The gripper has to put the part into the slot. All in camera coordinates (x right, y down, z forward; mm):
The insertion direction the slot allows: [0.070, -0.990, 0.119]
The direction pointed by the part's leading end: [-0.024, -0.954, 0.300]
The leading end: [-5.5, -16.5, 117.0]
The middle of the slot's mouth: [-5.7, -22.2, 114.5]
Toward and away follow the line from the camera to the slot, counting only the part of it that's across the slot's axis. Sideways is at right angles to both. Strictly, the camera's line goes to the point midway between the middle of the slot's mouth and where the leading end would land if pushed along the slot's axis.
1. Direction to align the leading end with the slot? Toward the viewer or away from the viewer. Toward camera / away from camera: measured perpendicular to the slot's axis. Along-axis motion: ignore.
Toward
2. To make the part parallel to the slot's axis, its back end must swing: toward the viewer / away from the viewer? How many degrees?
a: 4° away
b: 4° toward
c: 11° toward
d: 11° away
d
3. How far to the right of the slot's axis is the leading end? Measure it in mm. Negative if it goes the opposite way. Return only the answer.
0.8
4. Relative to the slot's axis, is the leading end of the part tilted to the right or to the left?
Left
